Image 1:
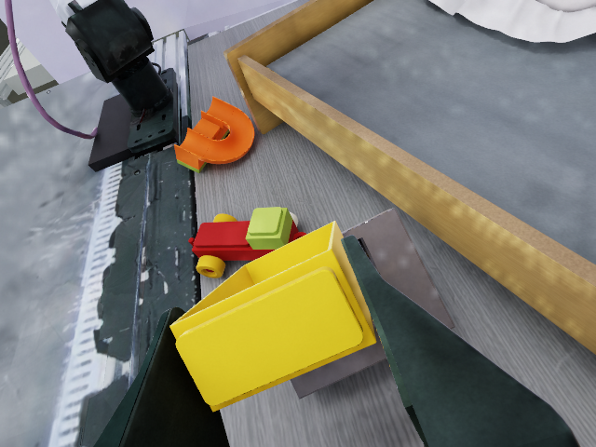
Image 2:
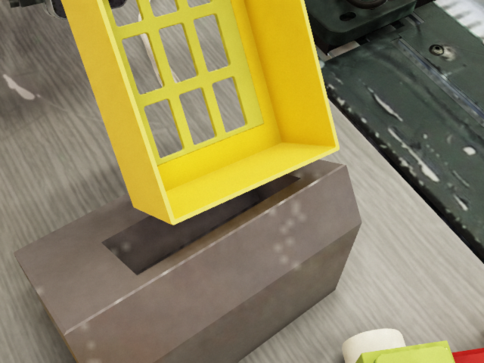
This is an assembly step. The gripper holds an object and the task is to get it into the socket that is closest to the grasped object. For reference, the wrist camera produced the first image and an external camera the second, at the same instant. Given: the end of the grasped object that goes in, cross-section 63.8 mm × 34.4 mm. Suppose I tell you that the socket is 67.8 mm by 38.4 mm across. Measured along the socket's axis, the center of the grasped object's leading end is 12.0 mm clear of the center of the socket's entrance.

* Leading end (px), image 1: (300, 268)
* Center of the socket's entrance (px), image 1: (327, 287)
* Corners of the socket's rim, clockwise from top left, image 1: (267, 283), (362, 237), (389, 292), (293, 337)
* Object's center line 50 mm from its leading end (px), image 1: (288, 292)
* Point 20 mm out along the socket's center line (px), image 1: (328, 293)
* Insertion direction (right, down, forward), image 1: [0.07, 0.01, 1.00]
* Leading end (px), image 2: (236, 179)
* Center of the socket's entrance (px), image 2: (199, 210)
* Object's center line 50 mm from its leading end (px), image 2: (191, 29)
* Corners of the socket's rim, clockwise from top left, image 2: (99, 242), (246, 162), (302, 177), (137, 275)
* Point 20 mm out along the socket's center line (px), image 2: (180, 161)
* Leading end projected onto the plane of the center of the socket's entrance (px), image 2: (247, 210)
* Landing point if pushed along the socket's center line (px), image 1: (301, 266)
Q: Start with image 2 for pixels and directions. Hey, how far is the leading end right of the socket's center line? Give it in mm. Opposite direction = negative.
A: 15.7
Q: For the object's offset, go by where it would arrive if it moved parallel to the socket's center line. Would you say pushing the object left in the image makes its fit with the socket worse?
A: No
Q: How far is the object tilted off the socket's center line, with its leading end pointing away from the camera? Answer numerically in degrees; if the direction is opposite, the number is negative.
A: -6.1
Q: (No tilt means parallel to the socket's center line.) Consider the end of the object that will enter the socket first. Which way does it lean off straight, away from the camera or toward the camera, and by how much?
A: Toward the camera, 6.1°
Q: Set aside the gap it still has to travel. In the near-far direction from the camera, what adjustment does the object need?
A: Move it farther from the camera.
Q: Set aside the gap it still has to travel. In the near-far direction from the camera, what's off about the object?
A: It's too near the camera.
